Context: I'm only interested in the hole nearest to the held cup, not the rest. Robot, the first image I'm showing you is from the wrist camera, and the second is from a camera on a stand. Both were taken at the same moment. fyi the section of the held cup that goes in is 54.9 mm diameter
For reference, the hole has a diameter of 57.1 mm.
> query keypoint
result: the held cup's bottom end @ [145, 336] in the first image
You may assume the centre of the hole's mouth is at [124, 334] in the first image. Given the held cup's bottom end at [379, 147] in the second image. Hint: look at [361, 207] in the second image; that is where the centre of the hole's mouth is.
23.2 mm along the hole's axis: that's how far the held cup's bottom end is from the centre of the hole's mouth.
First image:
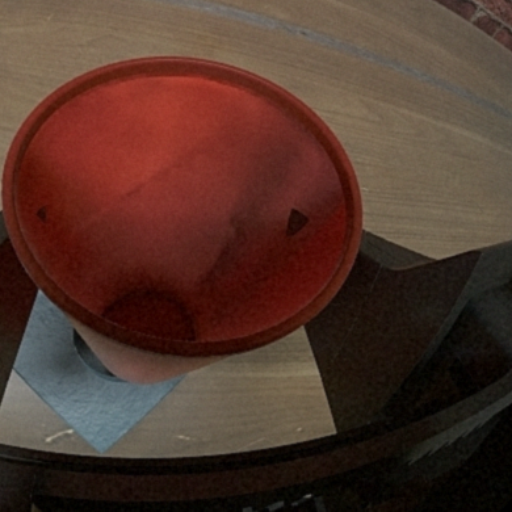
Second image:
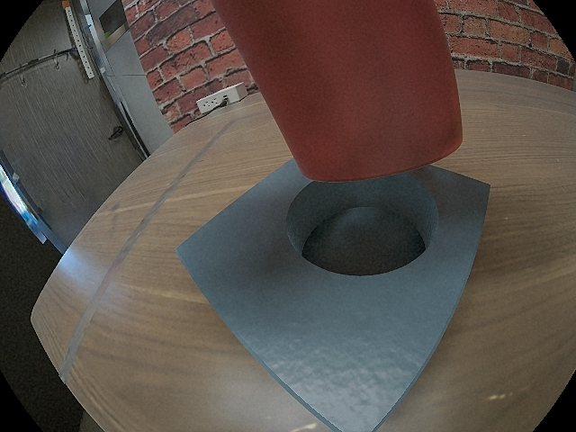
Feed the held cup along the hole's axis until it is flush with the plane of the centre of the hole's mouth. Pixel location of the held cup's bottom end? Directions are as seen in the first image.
[137, 335]

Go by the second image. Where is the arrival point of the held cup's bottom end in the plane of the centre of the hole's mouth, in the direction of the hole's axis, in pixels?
[381, 204]

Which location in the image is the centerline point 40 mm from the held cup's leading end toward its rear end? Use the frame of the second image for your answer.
[335, 22]

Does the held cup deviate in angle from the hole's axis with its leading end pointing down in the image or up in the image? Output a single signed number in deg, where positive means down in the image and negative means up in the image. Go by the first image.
16

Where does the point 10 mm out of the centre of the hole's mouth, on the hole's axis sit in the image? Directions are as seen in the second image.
[359, 185]

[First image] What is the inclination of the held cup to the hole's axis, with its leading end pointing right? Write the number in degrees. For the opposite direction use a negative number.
6

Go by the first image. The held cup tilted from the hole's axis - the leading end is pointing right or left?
right

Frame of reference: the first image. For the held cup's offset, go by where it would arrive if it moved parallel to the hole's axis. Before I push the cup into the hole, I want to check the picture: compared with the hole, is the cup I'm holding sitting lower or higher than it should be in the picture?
lower
